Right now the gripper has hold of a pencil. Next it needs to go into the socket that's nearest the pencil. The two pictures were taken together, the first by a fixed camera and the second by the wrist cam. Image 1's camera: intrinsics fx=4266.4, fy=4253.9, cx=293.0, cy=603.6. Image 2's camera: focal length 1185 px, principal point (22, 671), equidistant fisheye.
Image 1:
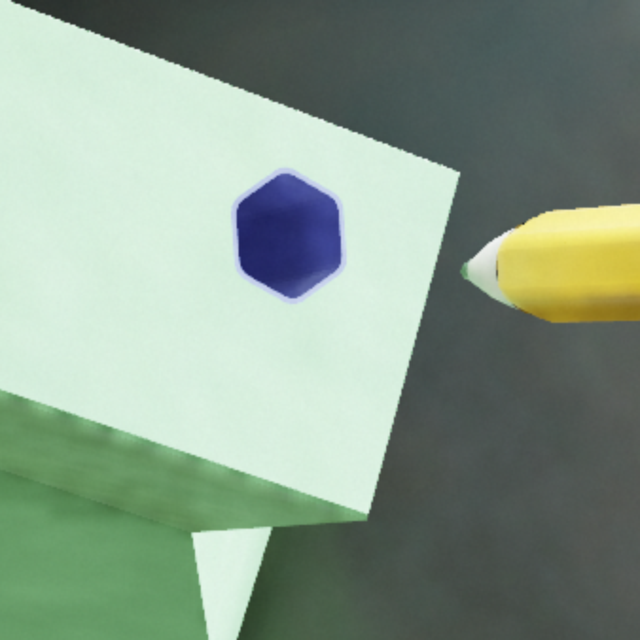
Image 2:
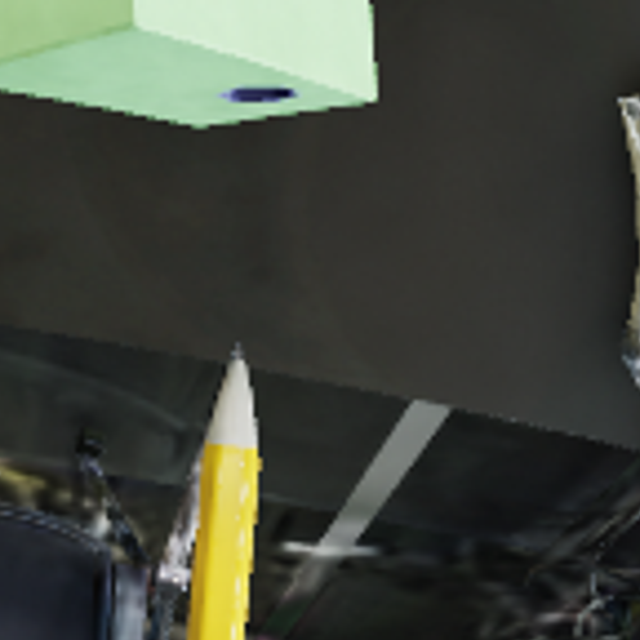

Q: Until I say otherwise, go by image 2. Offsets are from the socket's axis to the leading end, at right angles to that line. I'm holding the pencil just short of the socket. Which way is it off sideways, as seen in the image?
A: Left.

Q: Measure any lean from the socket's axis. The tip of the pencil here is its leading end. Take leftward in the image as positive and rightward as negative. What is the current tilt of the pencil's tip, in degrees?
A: -6°

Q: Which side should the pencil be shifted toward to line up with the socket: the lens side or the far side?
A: the lens side

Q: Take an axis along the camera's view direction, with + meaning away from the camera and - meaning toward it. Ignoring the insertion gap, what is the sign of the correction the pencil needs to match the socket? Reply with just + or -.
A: -
